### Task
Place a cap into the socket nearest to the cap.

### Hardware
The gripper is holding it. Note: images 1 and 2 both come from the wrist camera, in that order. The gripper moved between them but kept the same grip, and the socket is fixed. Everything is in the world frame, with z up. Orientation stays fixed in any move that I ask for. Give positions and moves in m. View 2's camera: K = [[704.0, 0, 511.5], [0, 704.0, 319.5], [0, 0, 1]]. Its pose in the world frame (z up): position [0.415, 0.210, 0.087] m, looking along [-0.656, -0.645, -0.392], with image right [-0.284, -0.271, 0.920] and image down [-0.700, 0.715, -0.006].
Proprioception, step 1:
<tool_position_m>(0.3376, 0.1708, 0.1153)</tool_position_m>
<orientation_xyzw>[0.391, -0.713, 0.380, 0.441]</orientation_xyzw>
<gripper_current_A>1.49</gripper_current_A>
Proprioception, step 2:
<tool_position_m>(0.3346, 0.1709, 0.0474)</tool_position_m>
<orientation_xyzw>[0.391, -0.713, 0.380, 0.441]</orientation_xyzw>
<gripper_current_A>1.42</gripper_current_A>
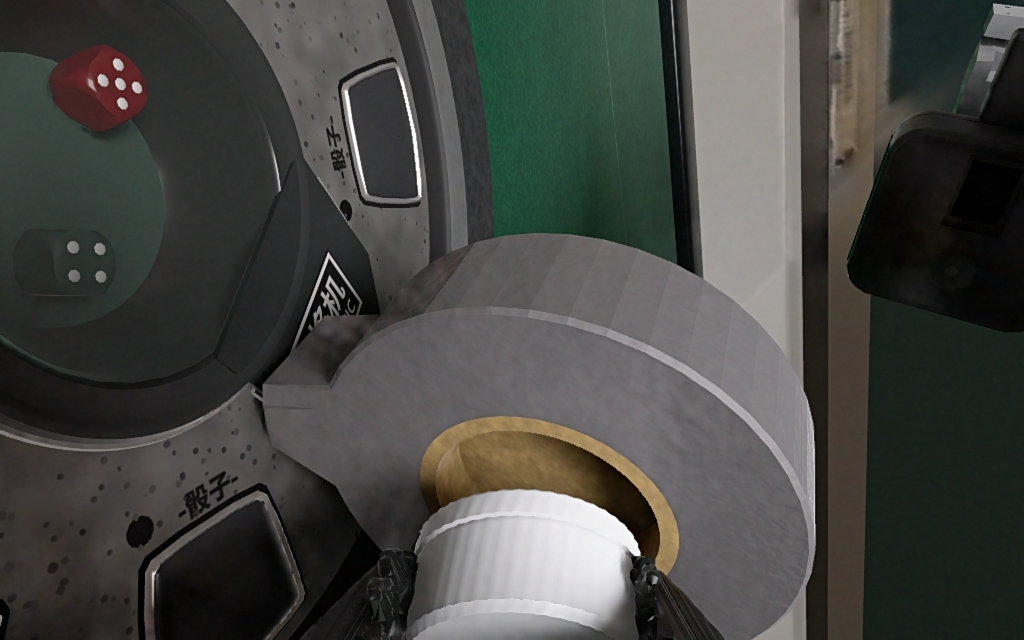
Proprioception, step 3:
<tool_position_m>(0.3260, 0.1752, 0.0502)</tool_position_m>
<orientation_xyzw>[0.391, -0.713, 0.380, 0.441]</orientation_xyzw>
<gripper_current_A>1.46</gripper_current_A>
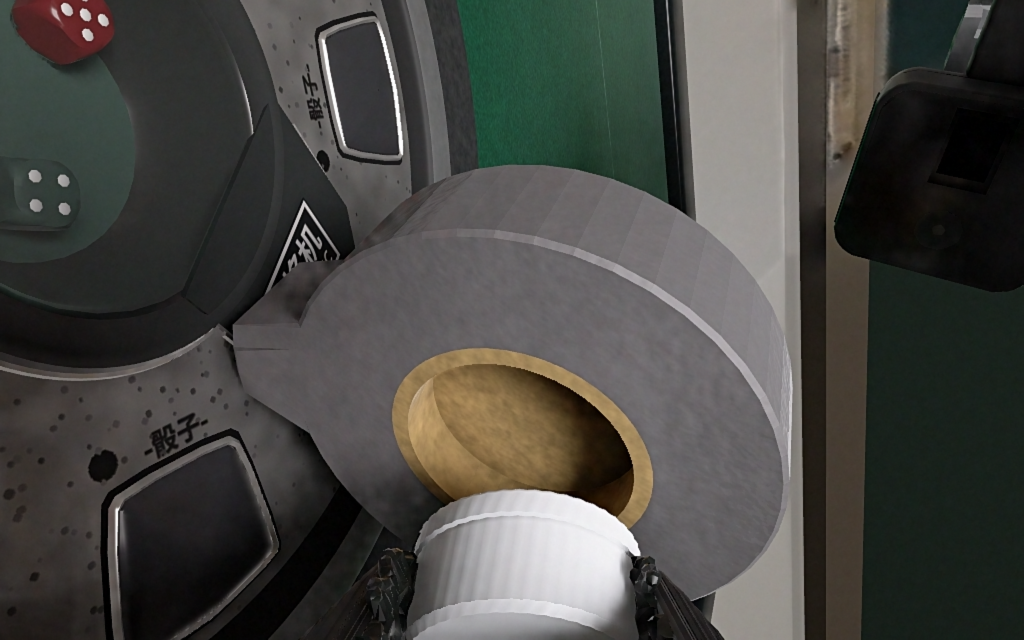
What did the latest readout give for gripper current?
1.46 A
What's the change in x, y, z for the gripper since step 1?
(-0.0116, 0.0044, -0.0651)
